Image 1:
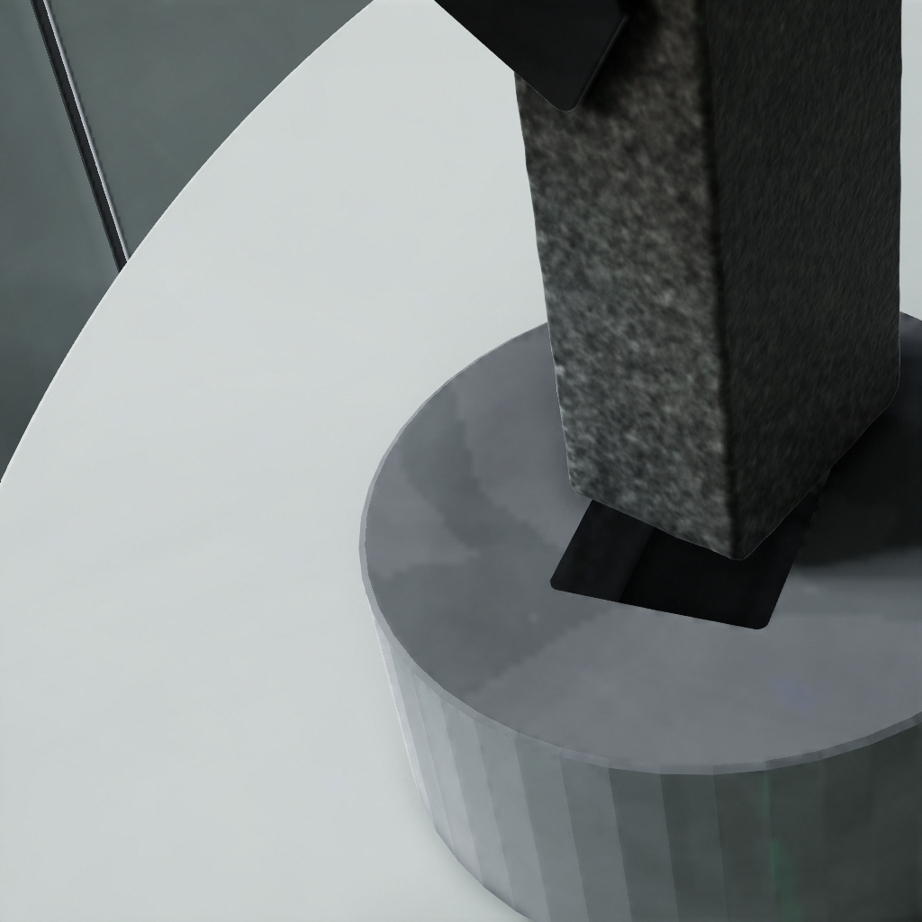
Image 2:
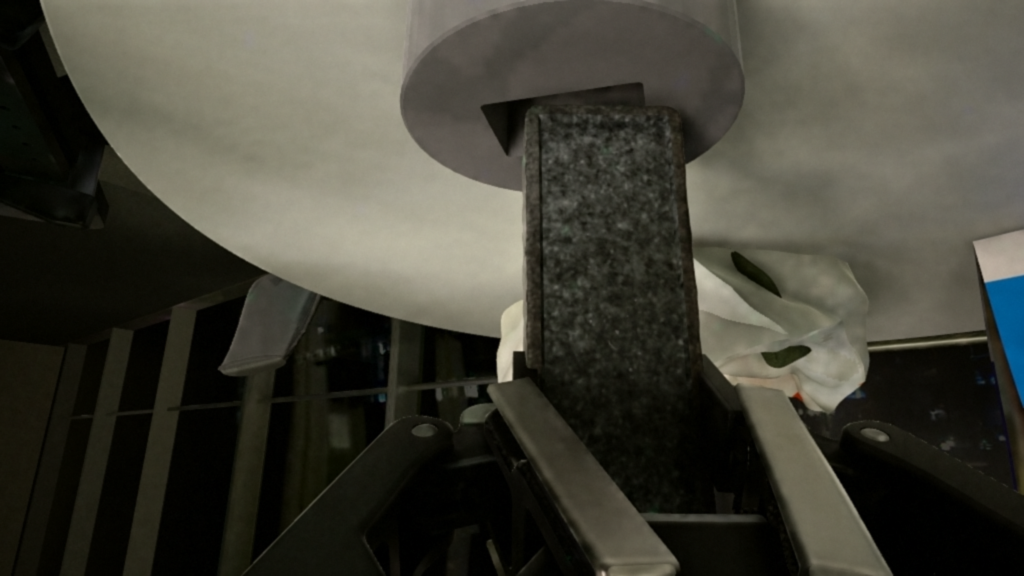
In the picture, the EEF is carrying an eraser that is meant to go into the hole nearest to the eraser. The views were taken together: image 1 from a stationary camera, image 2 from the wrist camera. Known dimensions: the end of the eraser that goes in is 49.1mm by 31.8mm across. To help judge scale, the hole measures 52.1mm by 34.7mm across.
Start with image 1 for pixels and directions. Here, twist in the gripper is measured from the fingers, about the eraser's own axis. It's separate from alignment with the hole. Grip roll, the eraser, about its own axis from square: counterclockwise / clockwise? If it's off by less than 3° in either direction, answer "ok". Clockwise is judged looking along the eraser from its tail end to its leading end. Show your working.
Across its leading end, its midline runs from (656, 418) to (823, 483)
Square in the fingers, that would run from (657, 418) to (822, 483)
So it's rolled about 0°
So: ok
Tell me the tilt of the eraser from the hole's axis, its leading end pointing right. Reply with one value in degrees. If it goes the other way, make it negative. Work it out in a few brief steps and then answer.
Leading end at (737, 450)
50 mm back along its center line: (721, 185)
If it were straight, that would be at (718, 189)
The difference has a component of 3.8 px right
At about 7.05 px/mm, that's 3.8 / 7.05 = 0.5 mm
Its tail end leans asin(0.5 / 50) = 1° that way, so its leading end points left
So: -1
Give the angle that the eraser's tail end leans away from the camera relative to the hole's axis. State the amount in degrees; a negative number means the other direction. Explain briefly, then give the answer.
Leading end at (737, 450)
50 mm back along its center line: (721, 185)
If it were straight, that would be at (718, 189)
The difference has a component of 2.8 px away from the camera
At about 3.9 px/mm, that's 2.8 / 3.9 = 0.7 mm
Its tail end leans asin(0.7 / 50) = 1° that way, so its leading end points towards the camera
So: 1
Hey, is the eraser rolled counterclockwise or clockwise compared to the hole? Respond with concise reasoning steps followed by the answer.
Across its leading end, its midline runs from (656, 418) to (823, 483)
Matched to the hole, that would run from (644, 434) to (834, 465)
So it's rolled about 16° clockwise
So: clockwise
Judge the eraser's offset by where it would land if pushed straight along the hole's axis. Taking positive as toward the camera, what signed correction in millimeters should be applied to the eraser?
+7.5 mm
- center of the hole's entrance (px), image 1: (706, 494)
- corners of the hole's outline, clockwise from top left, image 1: (655, 377), (856, 406), (765, 631), (545, 588)
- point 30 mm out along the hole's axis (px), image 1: (692, 346)
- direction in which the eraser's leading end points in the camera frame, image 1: [0.14, 0.75, 0.64]
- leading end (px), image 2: (595, 130)
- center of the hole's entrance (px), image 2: (567, 123)
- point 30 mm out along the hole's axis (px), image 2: (568, 205)
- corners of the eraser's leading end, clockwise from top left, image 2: (529, 101), (675, 102), (650, 153), (526, 153)
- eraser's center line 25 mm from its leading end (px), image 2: (598, 197)
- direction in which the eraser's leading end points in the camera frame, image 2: [0.00, -0.96, 0.28]
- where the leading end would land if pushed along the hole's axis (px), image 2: (595, 124)
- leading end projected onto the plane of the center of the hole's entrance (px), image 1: (738, 460)
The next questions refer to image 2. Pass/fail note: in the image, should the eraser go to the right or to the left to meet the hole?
To the left
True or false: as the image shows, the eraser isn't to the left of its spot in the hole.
True
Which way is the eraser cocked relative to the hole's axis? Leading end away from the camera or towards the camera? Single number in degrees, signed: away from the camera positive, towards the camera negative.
0
